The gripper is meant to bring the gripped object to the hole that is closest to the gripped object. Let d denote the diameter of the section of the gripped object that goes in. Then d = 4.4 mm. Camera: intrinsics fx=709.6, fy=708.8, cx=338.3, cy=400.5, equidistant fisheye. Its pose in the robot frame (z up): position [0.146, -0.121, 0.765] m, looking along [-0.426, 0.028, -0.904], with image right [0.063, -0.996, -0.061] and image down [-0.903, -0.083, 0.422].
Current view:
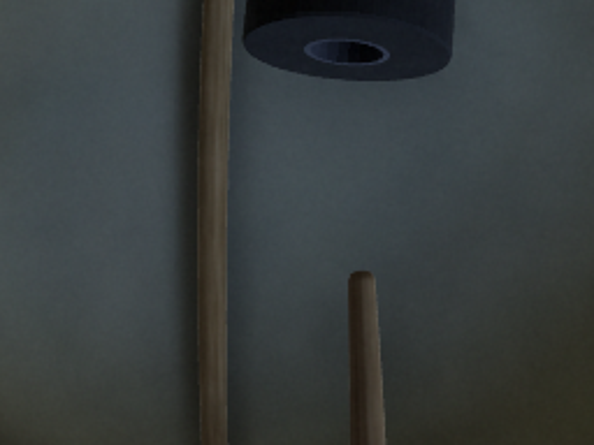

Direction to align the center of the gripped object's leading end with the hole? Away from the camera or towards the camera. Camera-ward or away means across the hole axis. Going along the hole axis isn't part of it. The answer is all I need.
away

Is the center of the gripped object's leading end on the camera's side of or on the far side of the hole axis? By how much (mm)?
2.5 mm to the camera's side

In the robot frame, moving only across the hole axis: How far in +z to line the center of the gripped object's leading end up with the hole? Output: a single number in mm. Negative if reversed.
-2.3

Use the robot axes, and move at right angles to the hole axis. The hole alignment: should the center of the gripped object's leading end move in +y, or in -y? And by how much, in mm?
4.4 mm +y

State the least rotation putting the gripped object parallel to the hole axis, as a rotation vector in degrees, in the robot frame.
[-2, -3, -7]

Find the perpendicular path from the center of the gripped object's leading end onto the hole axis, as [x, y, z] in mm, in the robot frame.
[-0.6, 4.4, -2.3]

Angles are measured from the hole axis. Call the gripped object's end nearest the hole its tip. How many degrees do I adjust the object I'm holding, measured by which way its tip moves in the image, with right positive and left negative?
7°

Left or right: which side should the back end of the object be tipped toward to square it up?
Left
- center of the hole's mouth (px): (346, 52)
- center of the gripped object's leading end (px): (361, 270)
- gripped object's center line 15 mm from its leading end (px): (365, 380)
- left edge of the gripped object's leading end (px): (347, 270)
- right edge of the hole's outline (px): (383, 55)
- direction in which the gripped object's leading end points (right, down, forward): [-0.04, -0.99, -0.12]
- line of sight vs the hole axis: 72°
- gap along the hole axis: 31.3 mm
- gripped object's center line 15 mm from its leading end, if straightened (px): (352, 379)
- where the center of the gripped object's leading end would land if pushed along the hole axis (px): (378, 49)
